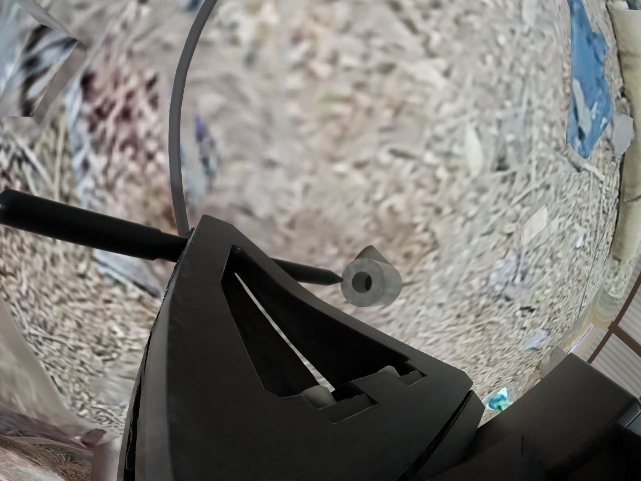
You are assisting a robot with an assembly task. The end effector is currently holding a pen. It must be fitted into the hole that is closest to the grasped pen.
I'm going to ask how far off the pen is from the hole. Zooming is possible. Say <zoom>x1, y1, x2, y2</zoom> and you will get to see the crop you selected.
<zoom>280, 220, 380, 320</zoom>
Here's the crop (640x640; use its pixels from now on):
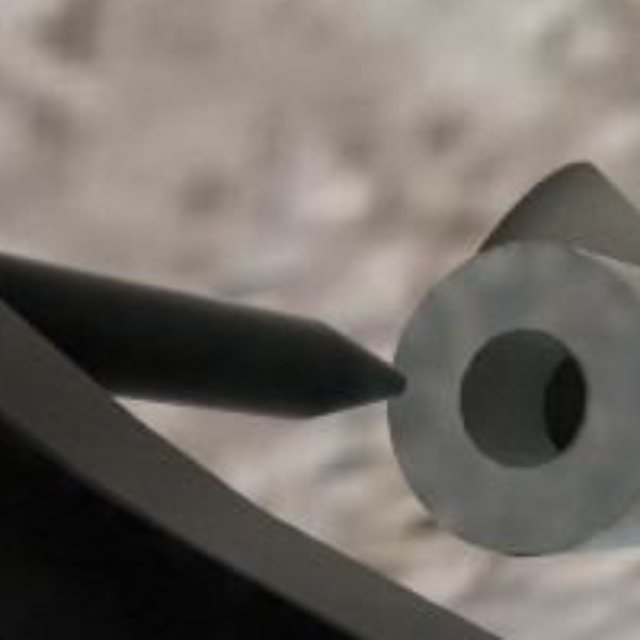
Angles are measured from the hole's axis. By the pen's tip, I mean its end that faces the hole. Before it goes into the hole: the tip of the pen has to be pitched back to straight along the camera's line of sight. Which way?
Away from the lens
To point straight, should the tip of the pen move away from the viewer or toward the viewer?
away
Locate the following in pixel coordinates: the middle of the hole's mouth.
[522, 398]
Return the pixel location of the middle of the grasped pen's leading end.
[407, 385]
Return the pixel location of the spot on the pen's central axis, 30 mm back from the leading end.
[149, 342]
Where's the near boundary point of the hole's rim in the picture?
[587, 405]
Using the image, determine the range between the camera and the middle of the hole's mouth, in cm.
15.5 cm
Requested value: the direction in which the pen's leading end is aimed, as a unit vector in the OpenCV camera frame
[0.61, 0.20, 0.76]
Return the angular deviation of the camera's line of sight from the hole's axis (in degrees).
25°
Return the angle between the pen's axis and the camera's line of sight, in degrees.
34°
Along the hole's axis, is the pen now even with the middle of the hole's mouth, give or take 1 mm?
no
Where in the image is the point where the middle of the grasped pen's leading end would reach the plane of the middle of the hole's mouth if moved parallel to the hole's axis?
[521, 397]
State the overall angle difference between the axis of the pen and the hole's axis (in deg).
5°
